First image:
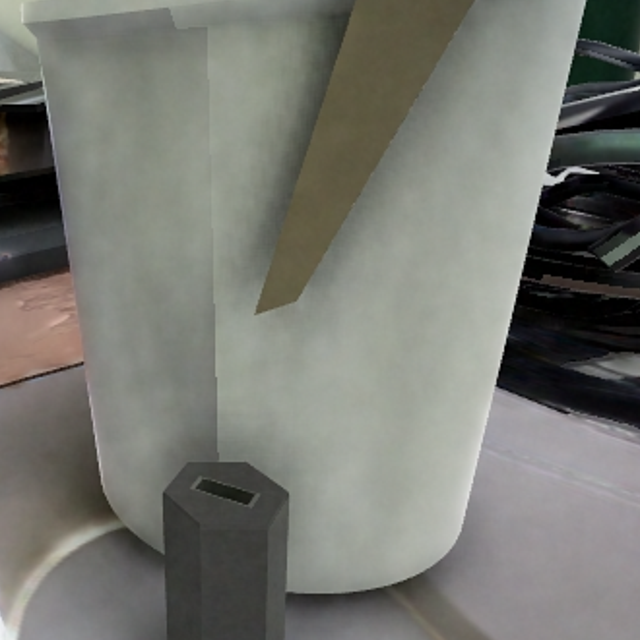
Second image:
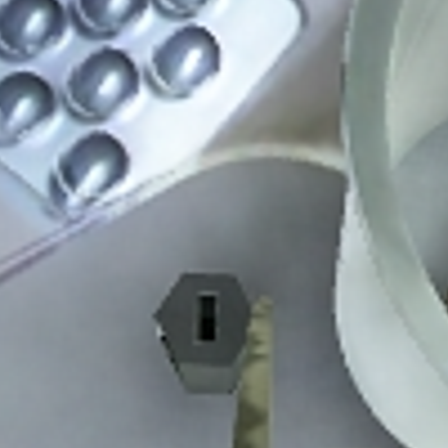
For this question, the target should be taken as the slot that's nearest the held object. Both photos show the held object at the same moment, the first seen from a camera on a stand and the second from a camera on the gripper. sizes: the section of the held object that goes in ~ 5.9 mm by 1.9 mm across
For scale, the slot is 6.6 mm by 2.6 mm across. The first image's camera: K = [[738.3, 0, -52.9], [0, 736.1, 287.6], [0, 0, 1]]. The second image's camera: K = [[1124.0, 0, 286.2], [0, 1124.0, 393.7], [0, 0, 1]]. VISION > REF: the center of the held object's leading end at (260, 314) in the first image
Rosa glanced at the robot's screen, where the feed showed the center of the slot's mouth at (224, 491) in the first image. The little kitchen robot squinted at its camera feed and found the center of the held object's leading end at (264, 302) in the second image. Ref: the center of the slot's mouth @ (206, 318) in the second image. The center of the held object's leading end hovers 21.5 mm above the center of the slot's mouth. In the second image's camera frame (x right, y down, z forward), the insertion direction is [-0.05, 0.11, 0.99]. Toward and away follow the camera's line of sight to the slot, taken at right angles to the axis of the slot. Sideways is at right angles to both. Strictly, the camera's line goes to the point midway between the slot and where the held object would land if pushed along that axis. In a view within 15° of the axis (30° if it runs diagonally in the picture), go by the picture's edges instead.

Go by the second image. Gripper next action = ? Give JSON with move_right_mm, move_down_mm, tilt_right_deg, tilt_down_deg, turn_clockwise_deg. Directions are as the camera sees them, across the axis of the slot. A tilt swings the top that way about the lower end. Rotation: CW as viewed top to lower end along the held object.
{"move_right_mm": -7.5, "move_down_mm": -1.8, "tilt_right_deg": 2, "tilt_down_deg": -23, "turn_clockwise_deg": 4}
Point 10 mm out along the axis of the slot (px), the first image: (224, 422)
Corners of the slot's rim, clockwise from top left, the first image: (203, 478), (255, 493), (247, 505), (194, 488)
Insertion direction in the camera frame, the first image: [0.13, 0.93, 0.34]
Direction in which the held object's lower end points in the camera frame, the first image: [-0.17, 0.80, 0.57]
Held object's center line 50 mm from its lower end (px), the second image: (258, 429)
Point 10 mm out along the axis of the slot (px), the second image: (205, 305)
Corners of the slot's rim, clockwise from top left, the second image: (198, 295), (217, 296), (214, 342), (196, 341)
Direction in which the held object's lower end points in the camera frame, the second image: [-0.01, -0.28, 0.96]
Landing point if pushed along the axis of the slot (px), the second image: (259, 331)
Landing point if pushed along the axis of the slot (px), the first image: (257, 464)
